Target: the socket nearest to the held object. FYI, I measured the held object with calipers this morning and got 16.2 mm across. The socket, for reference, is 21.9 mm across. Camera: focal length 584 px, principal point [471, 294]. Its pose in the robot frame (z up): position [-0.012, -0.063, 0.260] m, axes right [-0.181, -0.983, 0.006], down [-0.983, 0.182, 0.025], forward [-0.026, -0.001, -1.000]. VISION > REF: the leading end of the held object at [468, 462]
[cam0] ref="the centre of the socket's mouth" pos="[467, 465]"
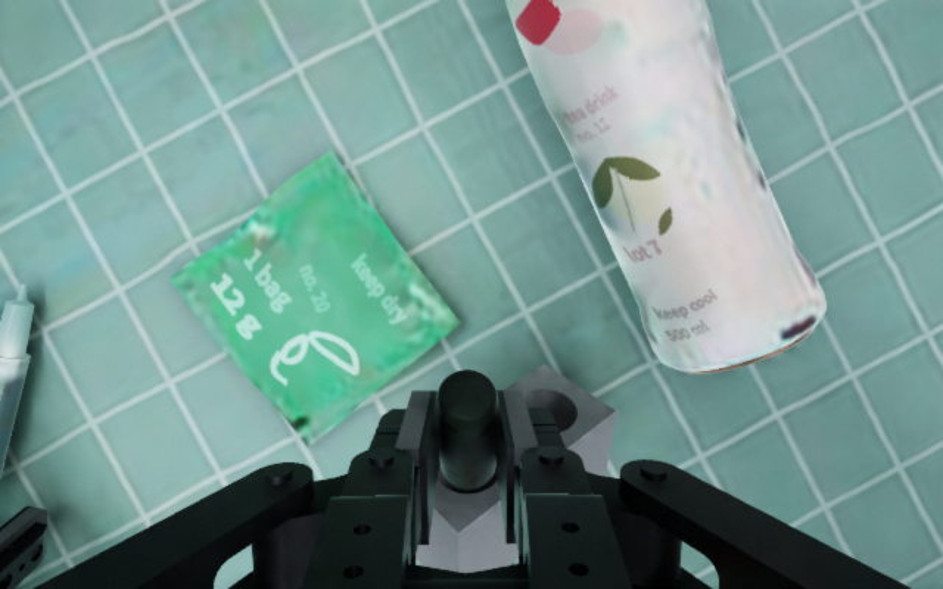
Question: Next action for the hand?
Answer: Swing the held object's rear end 19° away from the viewer, pivoting on its leading end. Move the held object 10 mm away from the viewer. Then guide it straight in.
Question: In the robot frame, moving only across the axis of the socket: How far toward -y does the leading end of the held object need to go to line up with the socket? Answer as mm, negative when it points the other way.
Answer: 1
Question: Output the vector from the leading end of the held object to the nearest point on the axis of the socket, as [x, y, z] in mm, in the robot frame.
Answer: [5.3, -0.8, -8.6]
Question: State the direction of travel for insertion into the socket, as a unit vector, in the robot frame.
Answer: [-0.84, 0.15, -0.53]
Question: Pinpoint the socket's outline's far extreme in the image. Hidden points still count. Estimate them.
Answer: [467, 438]
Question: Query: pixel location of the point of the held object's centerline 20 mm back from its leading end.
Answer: [467, 433]
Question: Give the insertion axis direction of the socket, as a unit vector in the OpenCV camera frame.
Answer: [0.00, 0.83, 0.55]
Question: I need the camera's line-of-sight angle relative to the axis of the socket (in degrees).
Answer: 40
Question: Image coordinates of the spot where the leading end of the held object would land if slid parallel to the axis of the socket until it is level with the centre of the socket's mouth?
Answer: [468, 491]
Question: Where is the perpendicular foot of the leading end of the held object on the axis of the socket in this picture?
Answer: [467, 436]
